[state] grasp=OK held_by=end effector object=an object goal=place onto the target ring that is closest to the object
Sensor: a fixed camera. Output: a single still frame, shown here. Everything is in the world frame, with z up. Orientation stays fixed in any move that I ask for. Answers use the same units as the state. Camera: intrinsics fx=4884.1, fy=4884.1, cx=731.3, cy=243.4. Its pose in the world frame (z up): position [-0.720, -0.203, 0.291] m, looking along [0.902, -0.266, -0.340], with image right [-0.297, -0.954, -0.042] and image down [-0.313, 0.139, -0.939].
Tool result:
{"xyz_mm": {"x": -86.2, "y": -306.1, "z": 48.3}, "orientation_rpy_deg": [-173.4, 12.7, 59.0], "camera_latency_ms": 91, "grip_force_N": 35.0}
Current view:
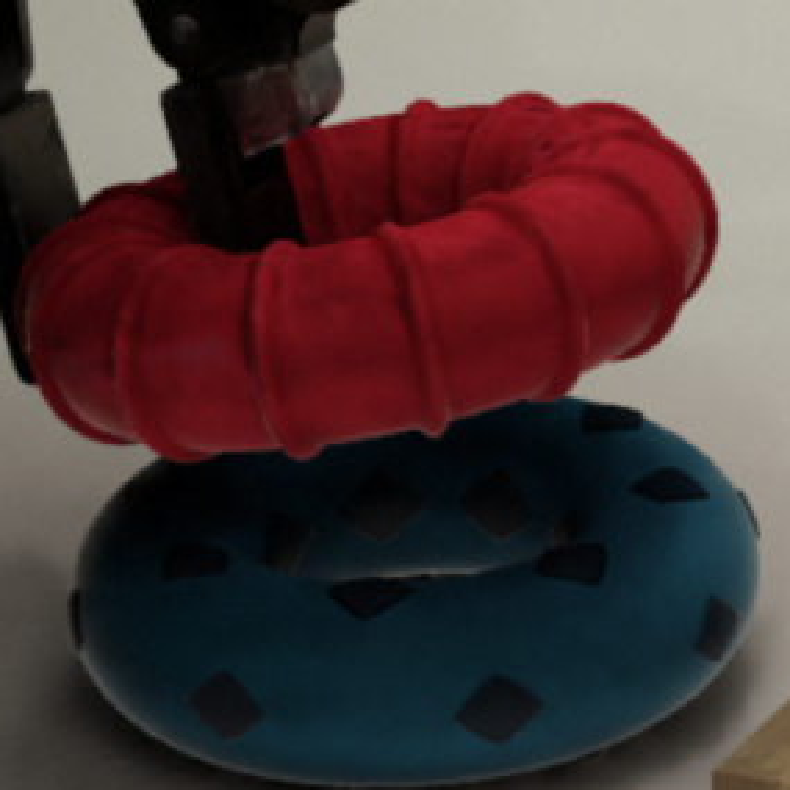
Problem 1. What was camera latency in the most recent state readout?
91 ms
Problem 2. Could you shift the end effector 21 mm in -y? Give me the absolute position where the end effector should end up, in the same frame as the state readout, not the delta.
{"x": -86.2, "y": -327.1, "z": 48.3}
